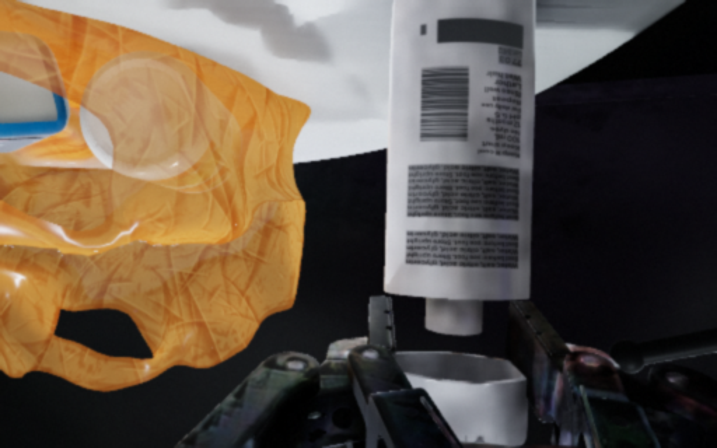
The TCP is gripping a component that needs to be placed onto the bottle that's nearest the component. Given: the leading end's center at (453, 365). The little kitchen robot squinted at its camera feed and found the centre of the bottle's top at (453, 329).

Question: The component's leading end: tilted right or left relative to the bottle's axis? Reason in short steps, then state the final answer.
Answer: Leading end at (453, 365)
10 mm back along its center line: (451, 395)
If it were straight, that would be at (452, 396)
The difference has a component of 1.0 px left
At about 3.19 px/mm, that's 1.0 / 3.19 = 0.3 mm
Its rear end leans asin(0.3 / 10) = 2° that way, so its leading end points right
Final answer: right
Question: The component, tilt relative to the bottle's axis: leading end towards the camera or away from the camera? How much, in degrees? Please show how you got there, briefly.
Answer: Leading end at (453, 365)
10 mm back along its center line: (451, 395)
If it were straight, that would be at (452, 396)
The difference has a component of 0.5 px away from the camera
At about 0.98 px/mm, that's 0.5 / 0.98 = 0.5 mm
Its rear end leans asin(0.5 / 10) = 3° that way, so its leading end points towards the camera
Final answer: towards, 3 degrees
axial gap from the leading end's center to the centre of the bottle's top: 11.2 mm
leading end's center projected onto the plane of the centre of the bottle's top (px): (454, 329)
